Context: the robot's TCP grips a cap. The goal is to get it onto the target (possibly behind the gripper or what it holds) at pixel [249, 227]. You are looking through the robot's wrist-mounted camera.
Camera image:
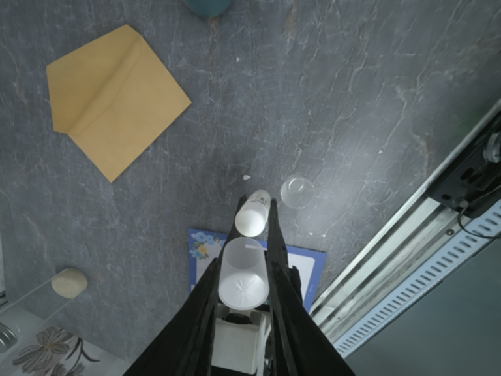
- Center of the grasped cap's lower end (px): (243, 254)
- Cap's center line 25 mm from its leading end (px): (243, 287)
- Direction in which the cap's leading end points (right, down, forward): [-0.04, -0.32, 0.95]
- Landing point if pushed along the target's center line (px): (249, 234)

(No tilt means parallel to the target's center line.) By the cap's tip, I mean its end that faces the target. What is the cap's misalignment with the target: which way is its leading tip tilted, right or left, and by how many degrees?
Left, 11 degrees

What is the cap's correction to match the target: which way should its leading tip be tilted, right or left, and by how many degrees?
Right, 11 degrees

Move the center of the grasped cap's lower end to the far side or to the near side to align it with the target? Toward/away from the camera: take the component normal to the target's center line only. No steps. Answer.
Near side

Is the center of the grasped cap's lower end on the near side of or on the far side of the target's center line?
Far side
